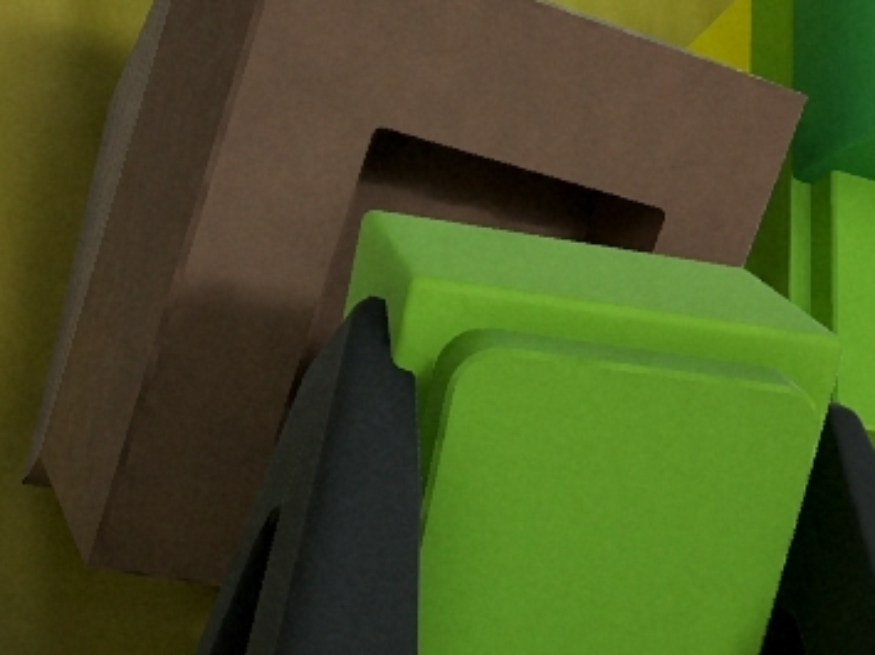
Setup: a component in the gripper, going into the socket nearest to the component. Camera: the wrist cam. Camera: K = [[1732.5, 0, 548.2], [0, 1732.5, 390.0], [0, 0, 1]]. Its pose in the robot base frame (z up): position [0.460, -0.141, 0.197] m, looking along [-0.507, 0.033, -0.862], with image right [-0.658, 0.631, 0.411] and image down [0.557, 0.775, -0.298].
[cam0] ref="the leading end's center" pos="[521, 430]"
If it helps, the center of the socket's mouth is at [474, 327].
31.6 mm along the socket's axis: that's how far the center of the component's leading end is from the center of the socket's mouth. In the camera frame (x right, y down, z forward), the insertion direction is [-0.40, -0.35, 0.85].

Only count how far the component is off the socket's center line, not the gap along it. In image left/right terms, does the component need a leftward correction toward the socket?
No
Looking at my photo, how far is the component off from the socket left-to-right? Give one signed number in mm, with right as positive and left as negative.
-8 mm
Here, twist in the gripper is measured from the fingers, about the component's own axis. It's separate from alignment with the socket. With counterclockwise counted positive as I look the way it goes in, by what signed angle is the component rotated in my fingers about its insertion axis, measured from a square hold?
6.0°
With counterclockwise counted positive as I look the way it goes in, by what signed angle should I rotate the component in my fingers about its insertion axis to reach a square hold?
-6.0°
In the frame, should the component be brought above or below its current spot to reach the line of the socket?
Below
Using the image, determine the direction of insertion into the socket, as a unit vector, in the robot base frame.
[-0.36, -0.50, -0.79]
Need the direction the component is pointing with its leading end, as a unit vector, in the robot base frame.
[-0.47, -0.38, -0.79]
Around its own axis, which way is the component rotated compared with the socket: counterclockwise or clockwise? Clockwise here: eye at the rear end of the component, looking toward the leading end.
counterclockwise
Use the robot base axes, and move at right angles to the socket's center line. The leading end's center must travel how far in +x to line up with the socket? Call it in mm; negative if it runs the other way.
-6
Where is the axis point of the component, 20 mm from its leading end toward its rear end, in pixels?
[591, 531]
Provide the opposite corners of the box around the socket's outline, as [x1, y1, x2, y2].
[270, 124, 667, 504]
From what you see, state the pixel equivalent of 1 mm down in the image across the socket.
9.6
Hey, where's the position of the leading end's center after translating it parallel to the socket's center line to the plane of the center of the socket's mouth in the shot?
[391, 309]
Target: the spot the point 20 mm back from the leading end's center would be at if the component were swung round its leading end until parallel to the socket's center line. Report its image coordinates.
[633, 535]
